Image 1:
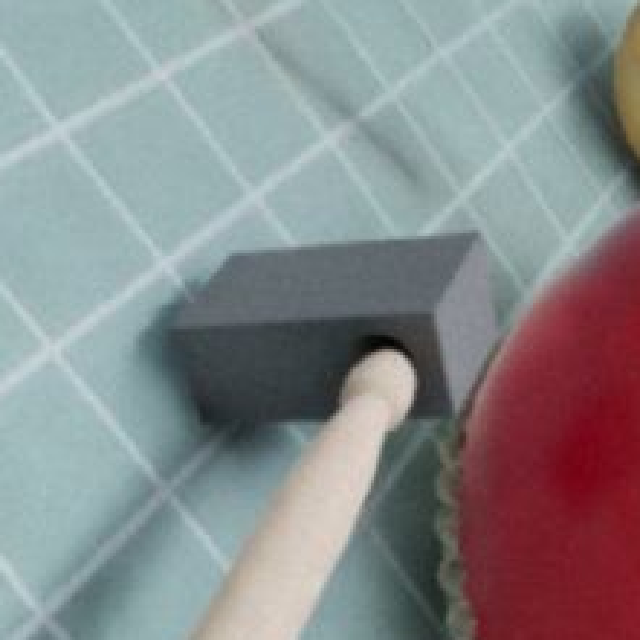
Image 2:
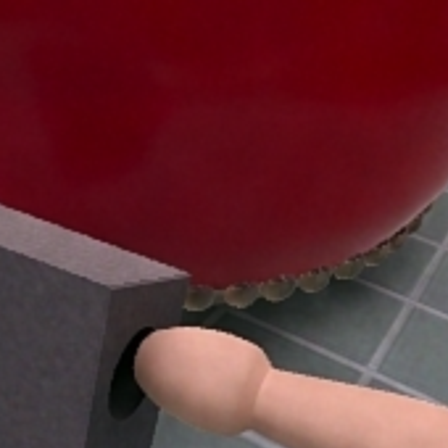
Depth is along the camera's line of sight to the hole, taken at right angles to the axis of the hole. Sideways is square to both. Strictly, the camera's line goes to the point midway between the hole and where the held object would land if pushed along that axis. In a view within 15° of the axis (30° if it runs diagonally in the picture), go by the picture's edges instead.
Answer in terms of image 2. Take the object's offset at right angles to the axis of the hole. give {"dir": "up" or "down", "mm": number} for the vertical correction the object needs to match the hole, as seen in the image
{"dir": "down", "mm": 2.9}

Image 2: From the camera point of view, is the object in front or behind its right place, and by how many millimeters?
In front, 1.7 mm

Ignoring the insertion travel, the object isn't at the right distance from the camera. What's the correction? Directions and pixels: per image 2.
Move it farther from the camera.
